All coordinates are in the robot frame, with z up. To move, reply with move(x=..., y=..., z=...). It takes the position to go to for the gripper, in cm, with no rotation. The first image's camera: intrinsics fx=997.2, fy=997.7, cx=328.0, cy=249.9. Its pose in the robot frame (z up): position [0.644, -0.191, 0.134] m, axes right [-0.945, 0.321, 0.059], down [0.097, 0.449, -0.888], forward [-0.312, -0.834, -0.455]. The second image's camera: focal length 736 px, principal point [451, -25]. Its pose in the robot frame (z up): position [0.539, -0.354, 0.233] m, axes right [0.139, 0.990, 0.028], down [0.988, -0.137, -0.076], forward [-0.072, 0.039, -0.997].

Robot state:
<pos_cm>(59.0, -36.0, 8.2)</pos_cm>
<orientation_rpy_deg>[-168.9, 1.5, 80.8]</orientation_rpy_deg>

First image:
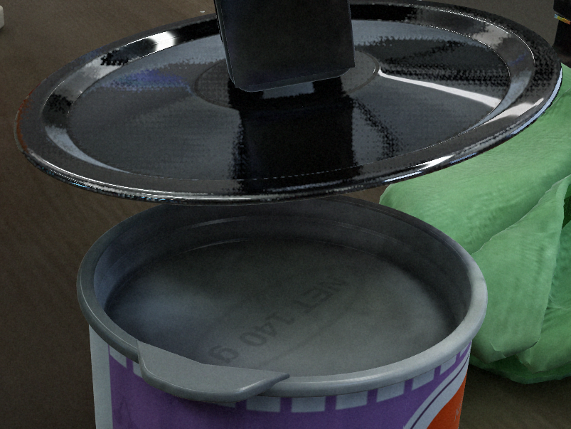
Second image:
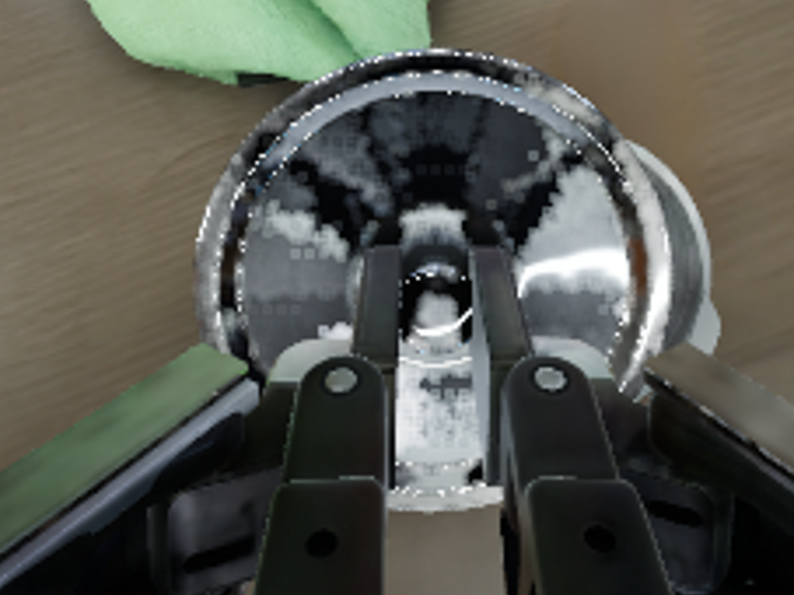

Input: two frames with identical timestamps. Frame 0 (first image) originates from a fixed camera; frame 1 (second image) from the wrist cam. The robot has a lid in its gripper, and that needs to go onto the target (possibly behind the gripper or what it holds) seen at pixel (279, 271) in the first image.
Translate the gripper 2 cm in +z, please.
move(x=59.0, y=-36.0, z=10.2)
